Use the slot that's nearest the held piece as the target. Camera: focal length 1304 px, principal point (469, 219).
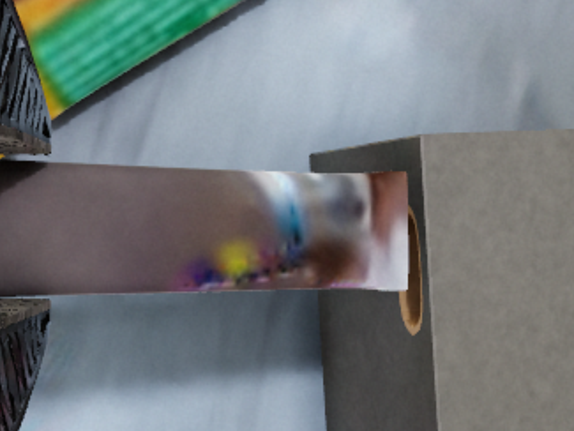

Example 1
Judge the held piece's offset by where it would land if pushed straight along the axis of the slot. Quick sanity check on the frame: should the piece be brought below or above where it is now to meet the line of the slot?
Below
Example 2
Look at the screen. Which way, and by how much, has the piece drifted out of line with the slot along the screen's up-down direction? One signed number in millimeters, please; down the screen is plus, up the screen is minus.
-7 mm
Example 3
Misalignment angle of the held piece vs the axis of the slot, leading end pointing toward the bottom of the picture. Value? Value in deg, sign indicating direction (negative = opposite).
3.4
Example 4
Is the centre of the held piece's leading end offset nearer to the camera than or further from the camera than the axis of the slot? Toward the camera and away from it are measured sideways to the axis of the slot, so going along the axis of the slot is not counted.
nearer
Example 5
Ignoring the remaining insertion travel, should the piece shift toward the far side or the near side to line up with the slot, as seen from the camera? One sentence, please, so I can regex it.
It should shift toward the far side.
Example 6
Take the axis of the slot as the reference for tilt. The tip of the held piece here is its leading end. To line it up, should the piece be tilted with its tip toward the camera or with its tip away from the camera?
Tilt it 12.5° with its tip toward the camera.
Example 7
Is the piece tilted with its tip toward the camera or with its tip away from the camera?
It's tilted 12.5° with its tip away from the camera.
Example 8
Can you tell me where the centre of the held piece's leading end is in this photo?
(407, 230)
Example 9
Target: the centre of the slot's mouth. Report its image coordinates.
(408, 268)
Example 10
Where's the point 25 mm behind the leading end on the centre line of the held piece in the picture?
(292, 229)
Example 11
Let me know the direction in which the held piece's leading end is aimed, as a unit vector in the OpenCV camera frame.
[0.77, 0.01, 0.64]
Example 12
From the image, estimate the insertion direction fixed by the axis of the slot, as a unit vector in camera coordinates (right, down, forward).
[0.89, -0.06, 0.46]
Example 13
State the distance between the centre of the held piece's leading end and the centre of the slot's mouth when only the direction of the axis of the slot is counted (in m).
0.003
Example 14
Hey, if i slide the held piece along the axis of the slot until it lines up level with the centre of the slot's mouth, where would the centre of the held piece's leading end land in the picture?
(421, 229)
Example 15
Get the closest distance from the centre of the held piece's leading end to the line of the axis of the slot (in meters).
0.010
